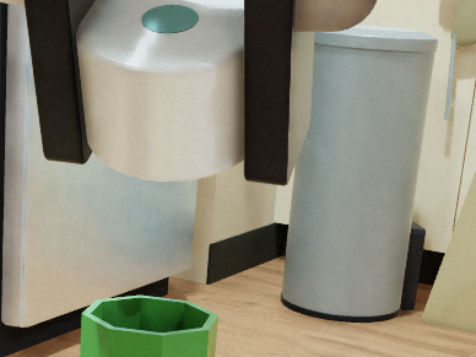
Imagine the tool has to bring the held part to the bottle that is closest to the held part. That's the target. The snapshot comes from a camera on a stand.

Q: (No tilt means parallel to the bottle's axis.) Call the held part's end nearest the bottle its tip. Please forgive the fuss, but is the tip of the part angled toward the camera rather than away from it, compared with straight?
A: No
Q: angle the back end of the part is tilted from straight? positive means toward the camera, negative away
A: +26°
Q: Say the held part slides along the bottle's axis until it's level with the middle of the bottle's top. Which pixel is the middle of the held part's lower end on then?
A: (162, 315)
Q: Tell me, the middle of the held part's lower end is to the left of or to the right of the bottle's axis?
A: right
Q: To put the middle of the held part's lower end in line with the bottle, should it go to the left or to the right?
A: left
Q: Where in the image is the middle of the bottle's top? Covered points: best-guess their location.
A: (150, 314)
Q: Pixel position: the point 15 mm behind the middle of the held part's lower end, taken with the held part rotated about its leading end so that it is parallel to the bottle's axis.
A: (181, 39)
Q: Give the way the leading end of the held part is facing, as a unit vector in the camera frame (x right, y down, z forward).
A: [0.05, 0.71, 0.71]
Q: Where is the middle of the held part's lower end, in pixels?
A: (174, 131)
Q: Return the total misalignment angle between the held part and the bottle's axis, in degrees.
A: 26
